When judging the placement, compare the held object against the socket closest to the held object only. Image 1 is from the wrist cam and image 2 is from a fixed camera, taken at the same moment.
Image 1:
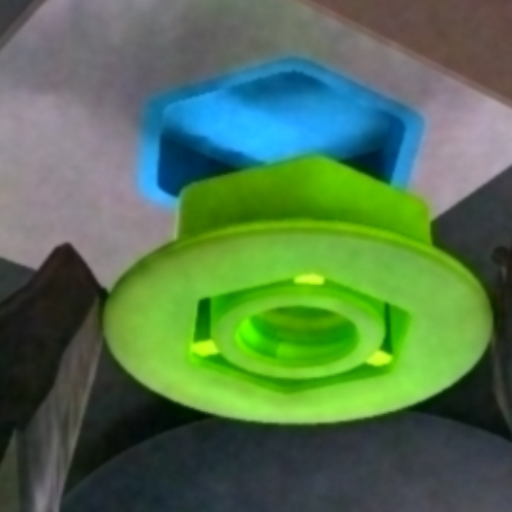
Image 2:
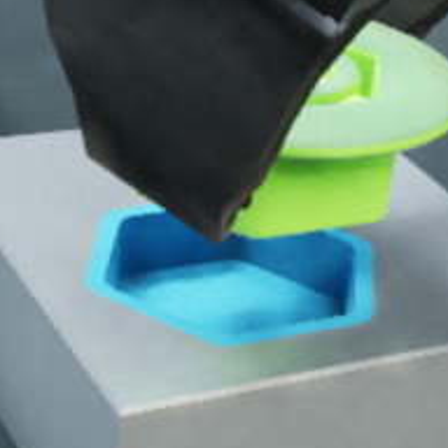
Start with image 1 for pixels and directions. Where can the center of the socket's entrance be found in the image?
(278, 156)
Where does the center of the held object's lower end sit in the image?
(297, 232)
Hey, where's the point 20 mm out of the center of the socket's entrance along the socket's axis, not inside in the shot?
(279, 321)
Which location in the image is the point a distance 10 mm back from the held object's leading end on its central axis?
(297, 320)
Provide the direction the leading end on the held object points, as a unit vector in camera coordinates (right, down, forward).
[0.00, -0.81, 0.59]
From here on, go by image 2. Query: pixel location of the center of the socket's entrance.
(234, 263)
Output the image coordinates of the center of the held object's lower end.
(261, 177)
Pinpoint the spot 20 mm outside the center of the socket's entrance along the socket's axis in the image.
(254, 82)
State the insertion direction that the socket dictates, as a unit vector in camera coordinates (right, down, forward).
[-0.13, 0.87, 0.48]
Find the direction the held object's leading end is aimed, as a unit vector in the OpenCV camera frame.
[-0.12, 0.87, 0.47]
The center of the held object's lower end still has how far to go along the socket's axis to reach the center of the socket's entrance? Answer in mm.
11 mm
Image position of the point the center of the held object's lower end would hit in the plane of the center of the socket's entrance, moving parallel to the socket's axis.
(249, 278)
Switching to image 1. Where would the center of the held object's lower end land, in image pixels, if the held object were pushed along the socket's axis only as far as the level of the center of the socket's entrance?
(296, 140)
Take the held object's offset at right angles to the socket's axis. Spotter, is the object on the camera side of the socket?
Yes
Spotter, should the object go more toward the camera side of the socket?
No
